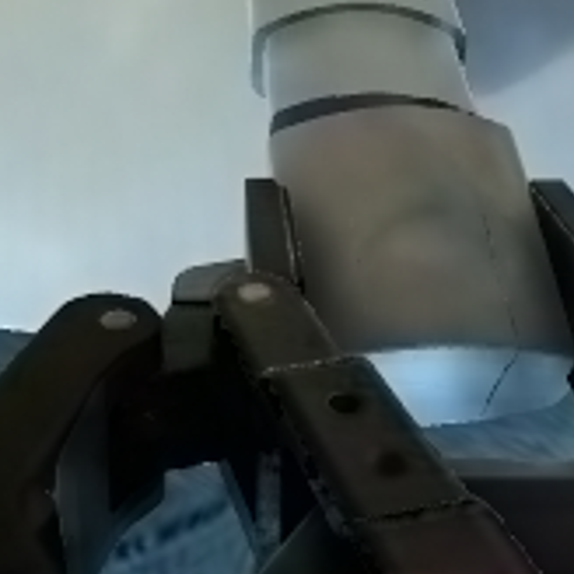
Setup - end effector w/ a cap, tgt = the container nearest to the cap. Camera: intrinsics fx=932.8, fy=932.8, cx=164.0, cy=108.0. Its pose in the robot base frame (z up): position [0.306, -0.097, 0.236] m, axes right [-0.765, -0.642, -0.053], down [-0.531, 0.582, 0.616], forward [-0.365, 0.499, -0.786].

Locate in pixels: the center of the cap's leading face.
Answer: [384, 158]
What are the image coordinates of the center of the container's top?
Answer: [372, 145]
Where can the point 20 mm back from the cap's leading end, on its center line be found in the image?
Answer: [401, 249]
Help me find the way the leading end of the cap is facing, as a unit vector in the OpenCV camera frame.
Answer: [0.01, -0.75, 0.66]
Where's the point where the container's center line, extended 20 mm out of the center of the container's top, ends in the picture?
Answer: [386, 220]
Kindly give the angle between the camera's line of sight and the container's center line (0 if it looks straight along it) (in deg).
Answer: 41
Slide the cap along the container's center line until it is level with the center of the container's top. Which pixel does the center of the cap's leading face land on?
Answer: [381, 144]
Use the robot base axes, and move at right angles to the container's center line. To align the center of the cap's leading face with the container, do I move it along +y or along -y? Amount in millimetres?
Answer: 1.5 mm +y
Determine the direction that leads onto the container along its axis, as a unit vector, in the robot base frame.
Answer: [0.00, 0.00, -1.00]
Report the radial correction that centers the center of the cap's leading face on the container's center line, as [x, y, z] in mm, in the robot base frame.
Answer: [1.1, 1.5, 0.0]
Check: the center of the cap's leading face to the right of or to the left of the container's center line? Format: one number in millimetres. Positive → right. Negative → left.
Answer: +1.8
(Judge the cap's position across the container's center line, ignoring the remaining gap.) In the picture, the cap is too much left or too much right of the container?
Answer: Too much right
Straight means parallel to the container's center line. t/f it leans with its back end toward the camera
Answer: false
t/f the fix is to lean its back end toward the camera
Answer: true
